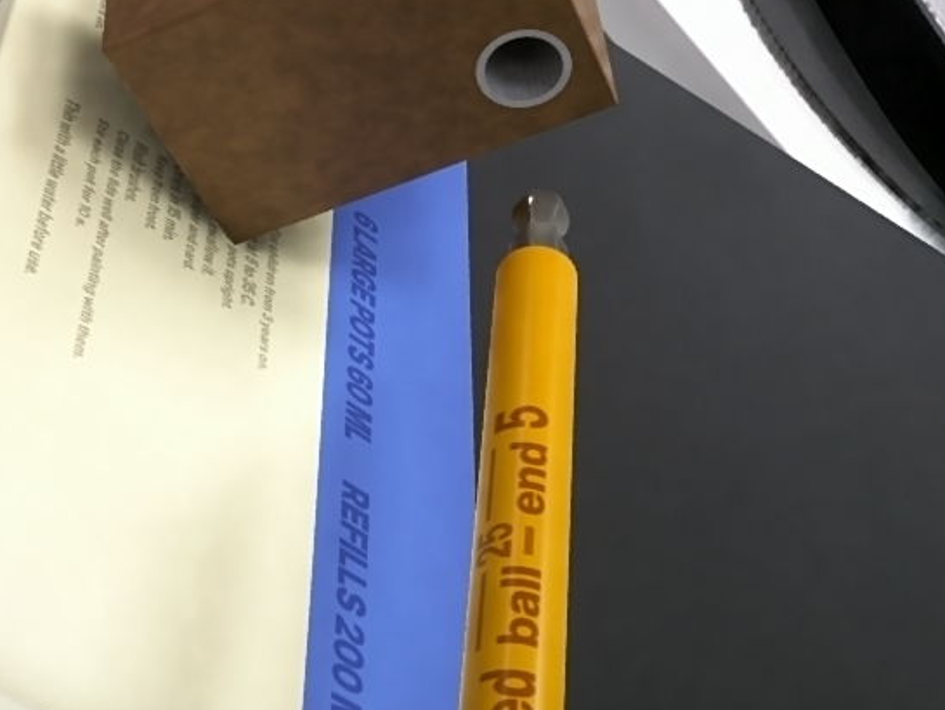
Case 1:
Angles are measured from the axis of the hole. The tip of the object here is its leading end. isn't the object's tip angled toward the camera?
no
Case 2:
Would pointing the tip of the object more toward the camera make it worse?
No
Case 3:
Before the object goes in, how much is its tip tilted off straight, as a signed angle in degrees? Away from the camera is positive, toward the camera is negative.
+7°
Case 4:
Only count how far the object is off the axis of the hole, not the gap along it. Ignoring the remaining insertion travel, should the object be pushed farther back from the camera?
Yes.
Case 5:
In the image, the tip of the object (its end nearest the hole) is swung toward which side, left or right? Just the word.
right
